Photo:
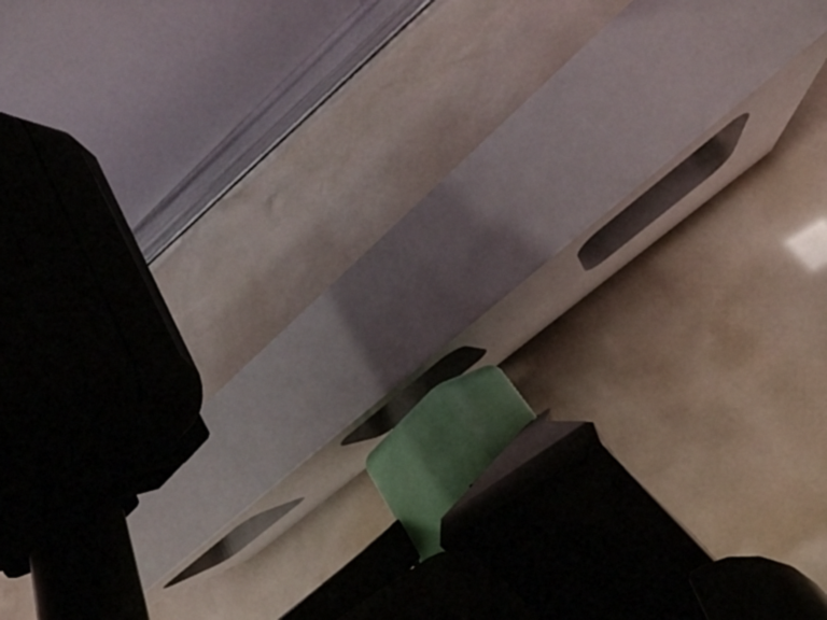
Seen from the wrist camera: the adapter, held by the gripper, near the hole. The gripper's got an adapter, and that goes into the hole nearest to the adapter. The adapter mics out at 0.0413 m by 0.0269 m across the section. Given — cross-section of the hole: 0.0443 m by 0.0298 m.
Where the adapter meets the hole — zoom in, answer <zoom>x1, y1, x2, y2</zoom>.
<zoom>220, 230, 500, 510</zoom>
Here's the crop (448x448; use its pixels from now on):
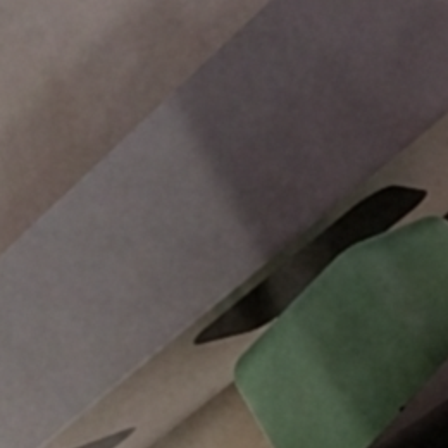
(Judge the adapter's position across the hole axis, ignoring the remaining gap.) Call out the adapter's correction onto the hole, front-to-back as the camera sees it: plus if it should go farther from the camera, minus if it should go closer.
+5.7 mm
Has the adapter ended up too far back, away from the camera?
No
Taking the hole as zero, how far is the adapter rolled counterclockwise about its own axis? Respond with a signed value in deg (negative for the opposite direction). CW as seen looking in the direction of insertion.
24
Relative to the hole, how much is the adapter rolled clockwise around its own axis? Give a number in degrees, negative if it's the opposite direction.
-24
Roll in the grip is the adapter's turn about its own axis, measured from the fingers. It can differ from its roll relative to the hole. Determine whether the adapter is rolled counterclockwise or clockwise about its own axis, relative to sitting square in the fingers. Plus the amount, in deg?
counterclockwise, 20°
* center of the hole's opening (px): [314, 266]
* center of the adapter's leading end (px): [330, 289]
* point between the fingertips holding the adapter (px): [438, 404]
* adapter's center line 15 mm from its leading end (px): [382, 369]
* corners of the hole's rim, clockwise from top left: [178, 349], [382, 183], [435, 191], [264, 328]
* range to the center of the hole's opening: 13.7 cm
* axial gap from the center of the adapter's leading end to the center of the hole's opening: 0.0059 m
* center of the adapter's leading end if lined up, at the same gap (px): [333, 294]
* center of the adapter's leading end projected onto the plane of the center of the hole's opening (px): [310, 260]
